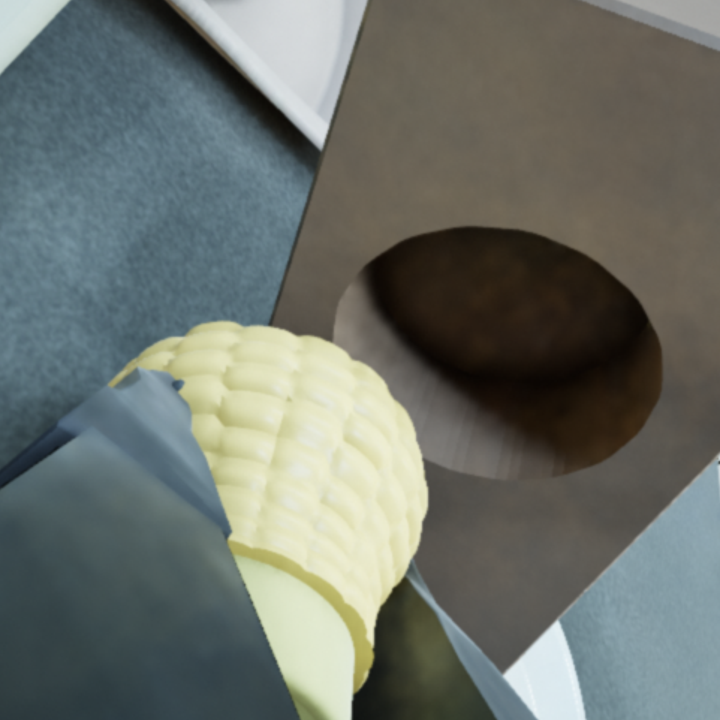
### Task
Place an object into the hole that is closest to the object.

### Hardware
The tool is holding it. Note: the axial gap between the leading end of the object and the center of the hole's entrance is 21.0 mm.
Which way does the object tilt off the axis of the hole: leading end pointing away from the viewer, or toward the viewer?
away

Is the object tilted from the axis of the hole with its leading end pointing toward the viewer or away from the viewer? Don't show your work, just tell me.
away
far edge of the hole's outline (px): (436, 464)
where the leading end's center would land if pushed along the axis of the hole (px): (312, 345)
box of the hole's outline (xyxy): [333, 226, 662, 479]

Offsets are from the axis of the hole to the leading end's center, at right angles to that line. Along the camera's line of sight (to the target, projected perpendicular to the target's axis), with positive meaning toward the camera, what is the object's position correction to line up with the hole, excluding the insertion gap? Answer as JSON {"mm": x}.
{"mm": 8}
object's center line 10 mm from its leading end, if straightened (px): (225, 513)
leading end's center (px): (257, 450)

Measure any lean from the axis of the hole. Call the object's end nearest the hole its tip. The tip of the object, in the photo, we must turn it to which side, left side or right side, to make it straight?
right

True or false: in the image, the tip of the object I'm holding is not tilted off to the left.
False
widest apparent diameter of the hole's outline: 333 px
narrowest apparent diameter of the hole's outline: 249 px
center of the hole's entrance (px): (485, 366)
